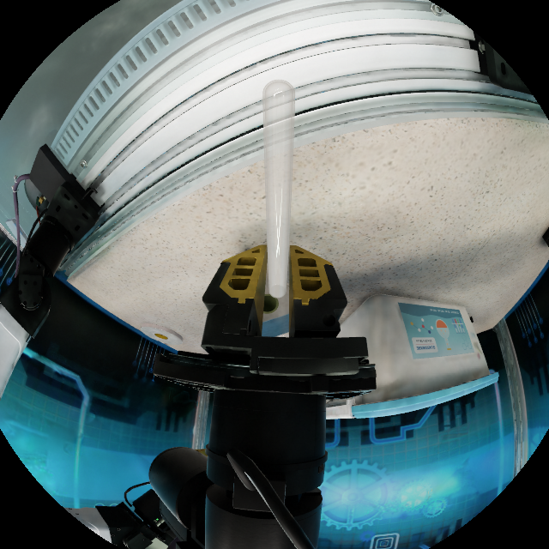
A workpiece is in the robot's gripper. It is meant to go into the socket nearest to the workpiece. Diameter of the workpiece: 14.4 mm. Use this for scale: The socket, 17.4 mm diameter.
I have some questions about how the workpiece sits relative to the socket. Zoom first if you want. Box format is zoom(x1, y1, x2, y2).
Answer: zoom(230, 240, 330, 340)
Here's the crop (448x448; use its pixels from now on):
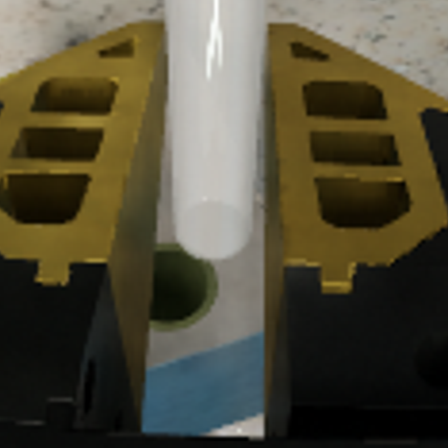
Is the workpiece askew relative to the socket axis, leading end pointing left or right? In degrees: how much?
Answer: 0°
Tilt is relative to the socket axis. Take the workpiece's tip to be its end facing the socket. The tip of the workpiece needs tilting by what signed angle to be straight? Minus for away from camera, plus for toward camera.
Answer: -3°
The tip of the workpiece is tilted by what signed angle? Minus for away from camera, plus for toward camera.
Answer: +3°
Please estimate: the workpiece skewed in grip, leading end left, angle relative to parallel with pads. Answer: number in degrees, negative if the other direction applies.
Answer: 0
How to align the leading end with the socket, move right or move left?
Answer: left
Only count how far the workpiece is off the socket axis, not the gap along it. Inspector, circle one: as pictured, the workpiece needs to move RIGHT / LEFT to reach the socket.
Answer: Left
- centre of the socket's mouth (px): (167, 285)
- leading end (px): (213, 229)
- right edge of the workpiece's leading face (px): (251, 228)
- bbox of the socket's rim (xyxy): [125, 250, 208, 322]
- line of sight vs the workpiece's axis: 36°
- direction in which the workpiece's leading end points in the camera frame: [0.00, 0.65, 0.76]
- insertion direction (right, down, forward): [0.01, 0.61, 0.80]
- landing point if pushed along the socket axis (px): (212, 285)
